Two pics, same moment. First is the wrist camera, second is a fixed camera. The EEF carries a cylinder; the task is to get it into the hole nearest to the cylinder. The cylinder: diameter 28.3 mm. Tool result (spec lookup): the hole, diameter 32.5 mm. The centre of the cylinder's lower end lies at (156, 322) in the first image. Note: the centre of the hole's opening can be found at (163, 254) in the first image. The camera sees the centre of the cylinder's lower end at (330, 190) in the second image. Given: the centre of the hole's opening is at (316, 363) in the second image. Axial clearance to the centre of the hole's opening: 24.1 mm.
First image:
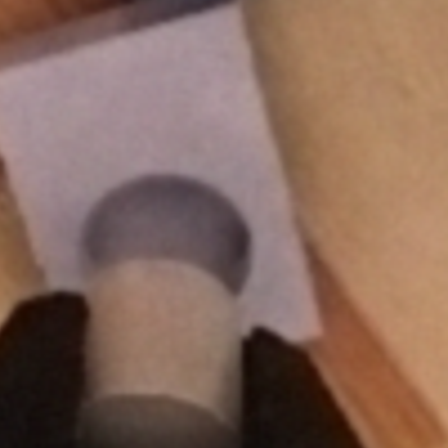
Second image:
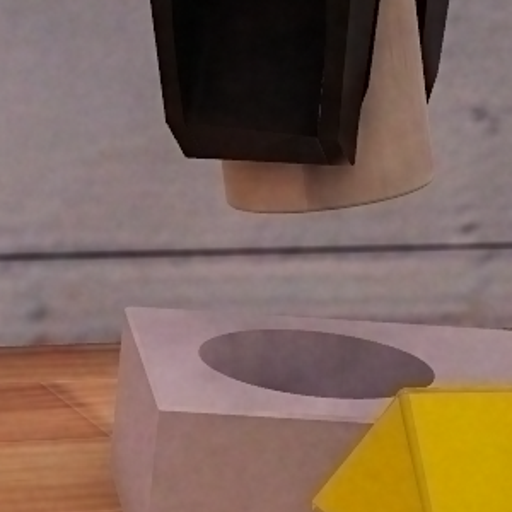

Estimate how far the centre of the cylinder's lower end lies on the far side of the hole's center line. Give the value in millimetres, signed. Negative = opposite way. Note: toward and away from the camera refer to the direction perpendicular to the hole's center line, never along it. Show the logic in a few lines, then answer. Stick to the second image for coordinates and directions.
The second image: leading end at (330, 190), hole at (316, 363)
The first image: leading end at (156, 322), hole at (163, 254)
Let g be the gap along the axis, d the offset away from the second image's camera, and s the offset to the right in the second image
s ≈ -0.7 mm
In the second image it looks 23.4 mm out along the axis: 0.96 g + 0.27 d = 23.4
In the first image it looks -0.6 mm across the axis (right is positive): -0.99 d - 0.15 s = -0.6
Solving: g = 24.2 mm, d = 0.7 mm
Answer: 0.7

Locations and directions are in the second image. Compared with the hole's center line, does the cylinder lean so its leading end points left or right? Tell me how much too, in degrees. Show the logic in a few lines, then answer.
Leading end at (330, 190)
10 mm back along its center line: (321, 118)
If it were straight, that would be at (338, 118)
The difference has a component of 16.8 px left
At about 7.44 px/mm, that's 16.8 / 7.44 = 2.3 mm
Its rear end leans asin(2.3 / 10) = 13° that way, so its leading end points right
Answer: Right, 13 degrees

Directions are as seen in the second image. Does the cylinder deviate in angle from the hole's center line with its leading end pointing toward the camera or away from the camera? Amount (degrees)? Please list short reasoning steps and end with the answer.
Leading end at (330, 190)
10 mm back along its center line: (321, 118)
If it were straight, that would be at (338, 118)
The difference has a component of 0.6 px away from the camera
At about 1.55 px/mm, that's 0.6 / 1.55 = 0.4 mm
Its rear end leans asin(0.4 / 10) = 2° that way, so its leading end points toward the camera
Answer: Toward, 2 degrees
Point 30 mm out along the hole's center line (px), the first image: (159, 336)
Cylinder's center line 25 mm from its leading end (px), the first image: (148, 437)
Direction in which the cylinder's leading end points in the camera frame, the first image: [0.13, -0.61, 0.78]
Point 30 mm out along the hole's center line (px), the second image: (340, 150)
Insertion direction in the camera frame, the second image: [-0.09, 0.95, 0.29]
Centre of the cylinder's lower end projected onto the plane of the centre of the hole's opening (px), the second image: (311, 360)
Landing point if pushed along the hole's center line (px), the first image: (160, 258)

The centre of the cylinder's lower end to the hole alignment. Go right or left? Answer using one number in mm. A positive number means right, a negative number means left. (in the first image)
0.6
